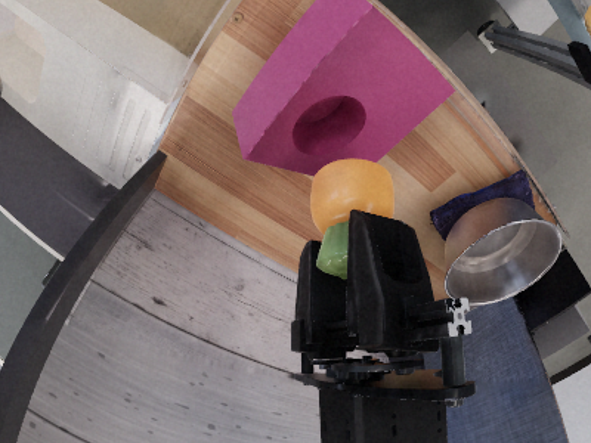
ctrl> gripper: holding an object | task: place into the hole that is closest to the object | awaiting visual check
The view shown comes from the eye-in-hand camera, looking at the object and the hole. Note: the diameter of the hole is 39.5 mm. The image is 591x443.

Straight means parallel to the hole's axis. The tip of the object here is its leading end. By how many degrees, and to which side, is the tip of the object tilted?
21° to the right

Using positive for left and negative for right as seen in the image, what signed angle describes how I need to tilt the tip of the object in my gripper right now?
21°

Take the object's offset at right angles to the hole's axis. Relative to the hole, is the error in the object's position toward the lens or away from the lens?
Away from the lens

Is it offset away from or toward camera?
Away
